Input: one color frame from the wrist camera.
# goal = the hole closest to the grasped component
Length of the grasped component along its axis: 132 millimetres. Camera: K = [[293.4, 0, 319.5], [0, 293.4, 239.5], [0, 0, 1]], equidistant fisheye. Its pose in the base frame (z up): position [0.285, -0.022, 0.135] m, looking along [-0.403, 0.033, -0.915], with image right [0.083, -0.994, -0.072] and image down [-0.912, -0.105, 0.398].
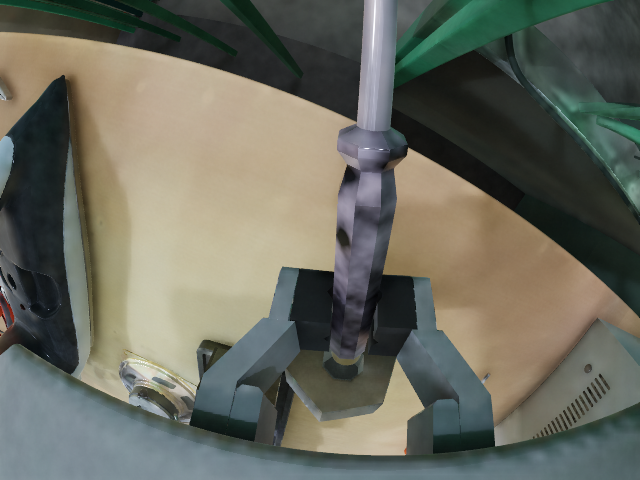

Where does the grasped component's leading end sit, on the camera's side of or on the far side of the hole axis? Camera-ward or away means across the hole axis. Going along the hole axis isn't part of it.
camera's side

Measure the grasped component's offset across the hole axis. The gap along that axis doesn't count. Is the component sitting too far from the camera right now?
No

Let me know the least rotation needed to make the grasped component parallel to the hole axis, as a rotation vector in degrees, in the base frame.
[1, -5, -3]

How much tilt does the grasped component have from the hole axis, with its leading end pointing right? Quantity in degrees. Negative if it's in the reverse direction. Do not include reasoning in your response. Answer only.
+4.4

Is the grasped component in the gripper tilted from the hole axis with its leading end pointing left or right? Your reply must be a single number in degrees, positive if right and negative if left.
+4.4

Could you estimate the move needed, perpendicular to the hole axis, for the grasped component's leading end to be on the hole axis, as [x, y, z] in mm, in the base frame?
[0.2, -0.1, -0.6]

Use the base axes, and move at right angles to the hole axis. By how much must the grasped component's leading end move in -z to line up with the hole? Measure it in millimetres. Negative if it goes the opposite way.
+0.6

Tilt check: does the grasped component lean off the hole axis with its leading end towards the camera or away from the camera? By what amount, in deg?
towards, 4.5°

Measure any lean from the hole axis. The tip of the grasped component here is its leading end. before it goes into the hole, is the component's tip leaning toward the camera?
yes

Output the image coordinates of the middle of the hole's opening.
(343, 361)

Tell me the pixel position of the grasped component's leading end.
(346, 353)

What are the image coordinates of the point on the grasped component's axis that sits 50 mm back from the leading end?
(362, 239)

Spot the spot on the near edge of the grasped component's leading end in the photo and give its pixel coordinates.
(341, 365)

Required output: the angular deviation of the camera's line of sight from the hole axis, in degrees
22.7°

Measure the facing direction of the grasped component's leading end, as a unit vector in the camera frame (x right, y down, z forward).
[0.00, 0.78, 0.63]

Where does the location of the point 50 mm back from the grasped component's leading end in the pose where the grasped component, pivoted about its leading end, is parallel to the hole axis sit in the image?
(375, 255)

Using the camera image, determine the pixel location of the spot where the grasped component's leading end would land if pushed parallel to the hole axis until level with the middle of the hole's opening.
(343, 362)

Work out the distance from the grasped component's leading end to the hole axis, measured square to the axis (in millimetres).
0.7 mm
